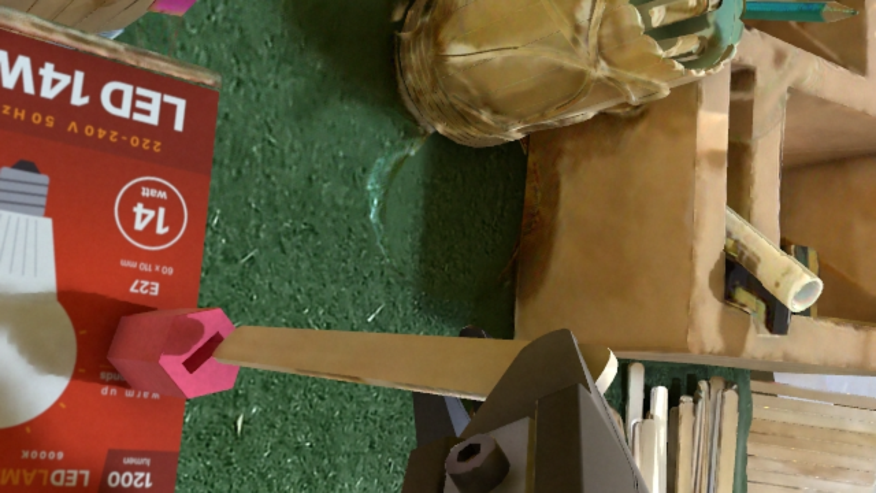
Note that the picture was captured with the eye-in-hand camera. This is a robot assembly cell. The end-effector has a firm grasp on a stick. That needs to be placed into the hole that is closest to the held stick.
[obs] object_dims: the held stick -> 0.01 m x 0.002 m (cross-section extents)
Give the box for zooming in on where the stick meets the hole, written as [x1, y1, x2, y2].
[160, 290, 300, 430]
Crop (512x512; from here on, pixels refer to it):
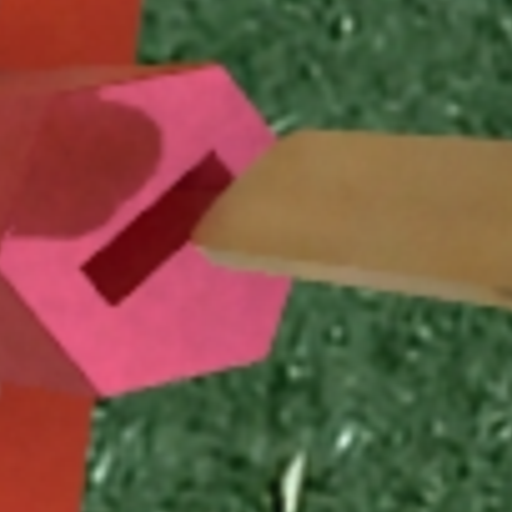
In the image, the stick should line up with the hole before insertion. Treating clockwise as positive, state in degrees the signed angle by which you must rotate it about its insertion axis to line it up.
+5.6°
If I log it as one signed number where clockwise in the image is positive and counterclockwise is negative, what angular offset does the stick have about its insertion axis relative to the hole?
-5.6°
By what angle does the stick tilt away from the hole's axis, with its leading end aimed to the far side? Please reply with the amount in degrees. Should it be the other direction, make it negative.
0.9
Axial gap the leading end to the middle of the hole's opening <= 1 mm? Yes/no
no
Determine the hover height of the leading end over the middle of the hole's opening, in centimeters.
0.7 cm
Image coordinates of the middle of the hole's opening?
(163, 228)
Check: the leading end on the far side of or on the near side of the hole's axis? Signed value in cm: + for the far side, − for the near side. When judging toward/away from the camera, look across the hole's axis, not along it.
0.2
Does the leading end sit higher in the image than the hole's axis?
yes
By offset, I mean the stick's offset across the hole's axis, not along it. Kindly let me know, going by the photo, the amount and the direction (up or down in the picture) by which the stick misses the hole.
Up, 2 mm
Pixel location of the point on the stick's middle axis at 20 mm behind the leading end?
(372, 209)
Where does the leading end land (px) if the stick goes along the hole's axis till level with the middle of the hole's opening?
(194, 194)
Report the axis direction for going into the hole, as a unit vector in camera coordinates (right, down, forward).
[-0.58, 0.07, 0.81]
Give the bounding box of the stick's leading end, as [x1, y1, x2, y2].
[182, 135, 297, 258]
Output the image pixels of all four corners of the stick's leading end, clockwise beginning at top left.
(276, 135), (297, 157), (204, 258), (182, 236)
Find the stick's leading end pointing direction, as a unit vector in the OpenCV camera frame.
[-0.57, 0.05, 0.82]
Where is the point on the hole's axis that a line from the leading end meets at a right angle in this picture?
(208, 231)
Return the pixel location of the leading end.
(240, 196)
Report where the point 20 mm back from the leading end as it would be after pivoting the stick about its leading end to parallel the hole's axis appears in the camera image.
(378, 203)
